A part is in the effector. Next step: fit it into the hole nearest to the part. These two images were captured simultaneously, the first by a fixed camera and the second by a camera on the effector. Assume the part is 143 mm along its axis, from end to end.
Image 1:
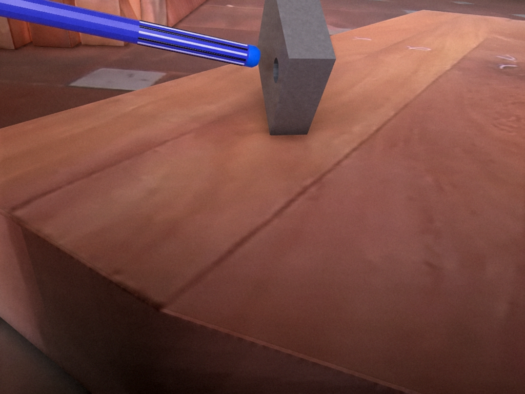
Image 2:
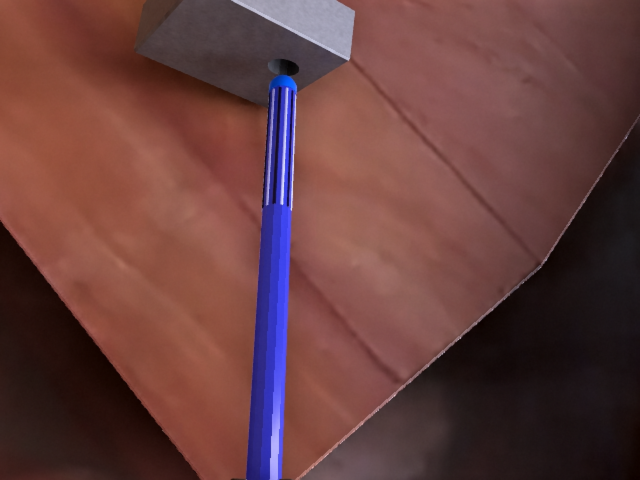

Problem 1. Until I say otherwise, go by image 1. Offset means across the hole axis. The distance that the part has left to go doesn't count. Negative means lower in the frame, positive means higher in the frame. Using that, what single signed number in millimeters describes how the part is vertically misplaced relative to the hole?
+4 mm

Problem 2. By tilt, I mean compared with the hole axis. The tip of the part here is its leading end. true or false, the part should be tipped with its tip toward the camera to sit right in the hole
true

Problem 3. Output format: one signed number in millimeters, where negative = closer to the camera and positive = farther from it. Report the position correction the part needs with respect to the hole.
2

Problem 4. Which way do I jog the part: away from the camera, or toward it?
away

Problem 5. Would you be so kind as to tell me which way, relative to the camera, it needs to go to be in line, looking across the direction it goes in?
Away from the camera

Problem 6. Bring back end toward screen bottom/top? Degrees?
Toward screen bottom, 10°
